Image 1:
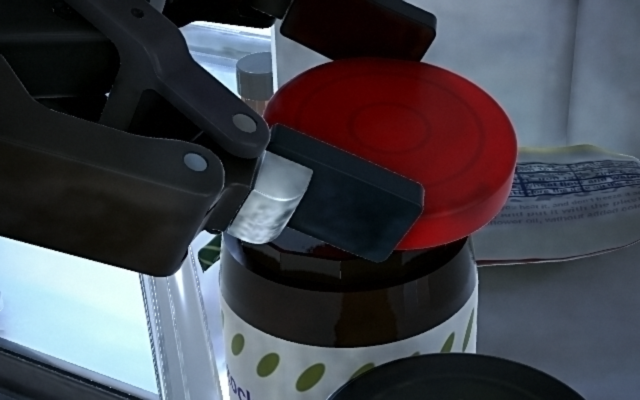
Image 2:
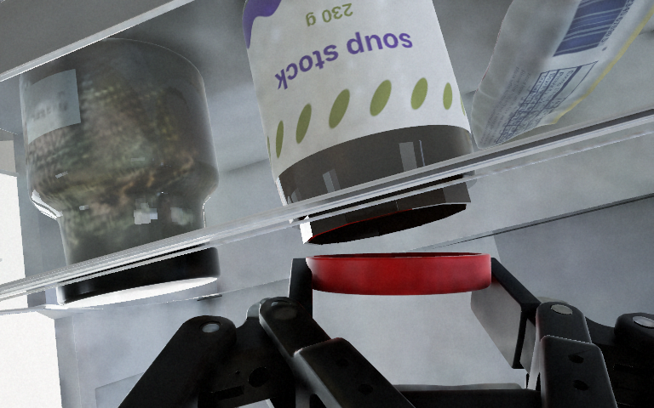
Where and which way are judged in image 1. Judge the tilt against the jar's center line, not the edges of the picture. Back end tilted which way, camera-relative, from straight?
Toward the camera.
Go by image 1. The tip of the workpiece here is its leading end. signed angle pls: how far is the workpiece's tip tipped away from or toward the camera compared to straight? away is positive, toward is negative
+11°
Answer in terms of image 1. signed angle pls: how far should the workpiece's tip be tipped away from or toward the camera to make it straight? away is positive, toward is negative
-11°
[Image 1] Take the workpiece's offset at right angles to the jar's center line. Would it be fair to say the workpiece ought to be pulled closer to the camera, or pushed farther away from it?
pulled
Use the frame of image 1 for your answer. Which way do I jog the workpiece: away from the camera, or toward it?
toward
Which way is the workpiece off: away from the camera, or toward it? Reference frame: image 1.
away
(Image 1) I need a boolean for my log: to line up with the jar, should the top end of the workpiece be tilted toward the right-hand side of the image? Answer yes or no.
no
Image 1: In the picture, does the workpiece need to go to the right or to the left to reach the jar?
It needs to go to the left.
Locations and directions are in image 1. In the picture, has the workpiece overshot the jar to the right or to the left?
It has overshot to the right.
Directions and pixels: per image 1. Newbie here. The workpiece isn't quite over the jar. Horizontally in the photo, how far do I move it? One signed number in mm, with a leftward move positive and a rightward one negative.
+10.3 mm
